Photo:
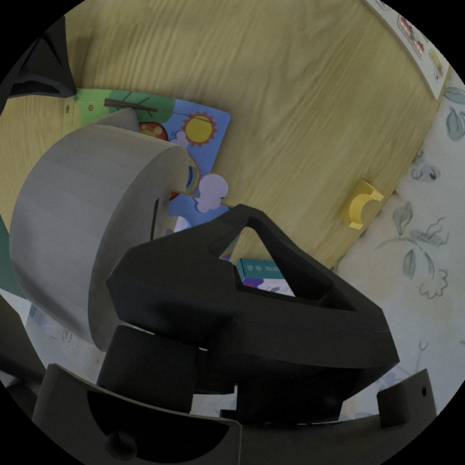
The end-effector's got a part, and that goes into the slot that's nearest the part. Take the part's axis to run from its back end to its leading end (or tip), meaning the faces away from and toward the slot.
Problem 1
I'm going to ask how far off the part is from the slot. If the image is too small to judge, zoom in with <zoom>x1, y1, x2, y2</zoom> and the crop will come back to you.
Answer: <zoom>30, 50, 310, 330</zoom>
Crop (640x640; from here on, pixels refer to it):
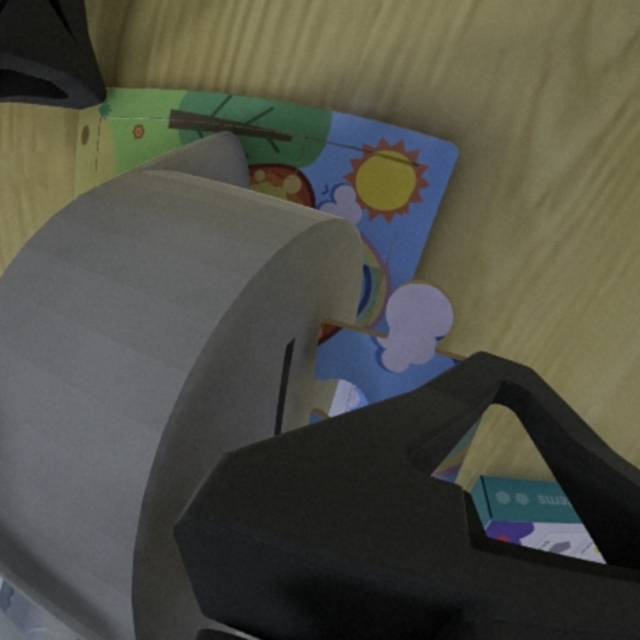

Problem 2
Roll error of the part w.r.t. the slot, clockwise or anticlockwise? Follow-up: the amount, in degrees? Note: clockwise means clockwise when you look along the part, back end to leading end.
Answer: 0 degrees

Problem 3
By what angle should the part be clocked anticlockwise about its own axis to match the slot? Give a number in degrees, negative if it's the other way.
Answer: 0

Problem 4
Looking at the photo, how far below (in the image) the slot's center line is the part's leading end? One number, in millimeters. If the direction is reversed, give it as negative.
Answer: -20.1

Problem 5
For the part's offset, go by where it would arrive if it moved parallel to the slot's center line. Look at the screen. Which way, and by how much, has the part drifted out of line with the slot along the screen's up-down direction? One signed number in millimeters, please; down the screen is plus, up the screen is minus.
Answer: -20.1 mm

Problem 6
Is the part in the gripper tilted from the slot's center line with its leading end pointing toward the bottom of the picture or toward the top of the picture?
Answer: Down

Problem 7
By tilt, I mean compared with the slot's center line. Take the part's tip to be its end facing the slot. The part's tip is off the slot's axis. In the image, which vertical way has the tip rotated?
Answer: Down

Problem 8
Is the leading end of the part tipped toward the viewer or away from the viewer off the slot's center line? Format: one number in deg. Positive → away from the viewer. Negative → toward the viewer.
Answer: 1
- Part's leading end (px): (312, 393)
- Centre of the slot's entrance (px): (274, 462)
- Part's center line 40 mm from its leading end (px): (464, 435)
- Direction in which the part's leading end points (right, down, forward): [-0.95, -0.27, -0.13]
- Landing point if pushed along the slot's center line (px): (300, 388)
